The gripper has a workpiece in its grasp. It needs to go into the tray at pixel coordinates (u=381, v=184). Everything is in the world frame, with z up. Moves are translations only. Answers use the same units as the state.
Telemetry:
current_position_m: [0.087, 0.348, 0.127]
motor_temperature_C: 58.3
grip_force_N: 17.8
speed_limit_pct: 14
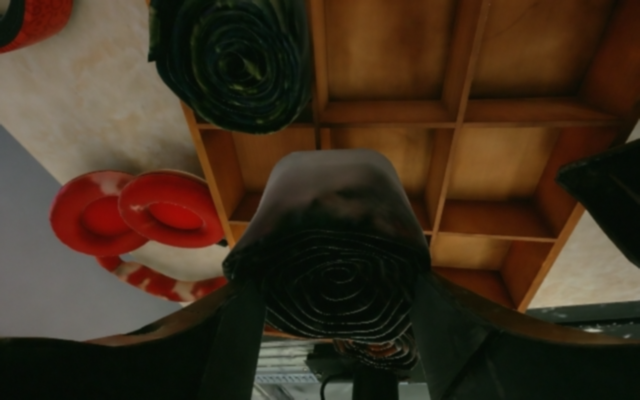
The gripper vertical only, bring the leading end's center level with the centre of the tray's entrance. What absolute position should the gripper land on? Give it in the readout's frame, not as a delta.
[0.087, 0.348, 0.104]
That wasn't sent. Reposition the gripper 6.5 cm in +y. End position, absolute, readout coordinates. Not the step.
[0.087, 0.413, 0.127]
